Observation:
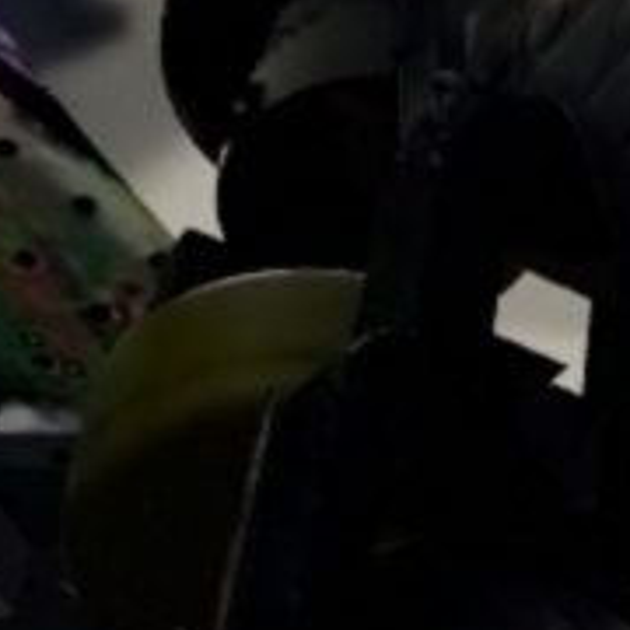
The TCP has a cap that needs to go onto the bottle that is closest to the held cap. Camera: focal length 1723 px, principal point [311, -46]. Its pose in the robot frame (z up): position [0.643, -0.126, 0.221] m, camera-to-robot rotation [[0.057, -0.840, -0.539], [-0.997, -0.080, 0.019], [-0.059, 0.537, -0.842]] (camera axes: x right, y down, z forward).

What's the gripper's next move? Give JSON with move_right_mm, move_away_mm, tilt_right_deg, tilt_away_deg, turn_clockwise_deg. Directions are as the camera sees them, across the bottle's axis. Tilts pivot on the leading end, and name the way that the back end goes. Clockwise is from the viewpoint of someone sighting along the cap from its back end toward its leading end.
{"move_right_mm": 4.9, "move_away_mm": -4.8, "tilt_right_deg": -1, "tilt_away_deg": 0, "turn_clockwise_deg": 0}
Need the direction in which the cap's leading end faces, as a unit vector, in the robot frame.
[0.01, 0.02, -1.00]
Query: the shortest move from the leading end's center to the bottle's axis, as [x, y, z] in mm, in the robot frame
[4.9, -4.8, 0.0]
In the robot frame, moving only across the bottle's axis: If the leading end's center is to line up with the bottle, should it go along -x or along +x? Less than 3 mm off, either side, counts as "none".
+x
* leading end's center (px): [314, 438]
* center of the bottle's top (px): [381, 209]
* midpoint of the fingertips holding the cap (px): [370, 105]
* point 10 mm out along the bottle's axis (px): [378, 281]
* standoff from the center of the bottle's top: 0.0248 m
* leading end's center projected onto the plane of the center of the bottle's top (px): [329, 243]
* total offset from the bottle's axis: 0.0068 m
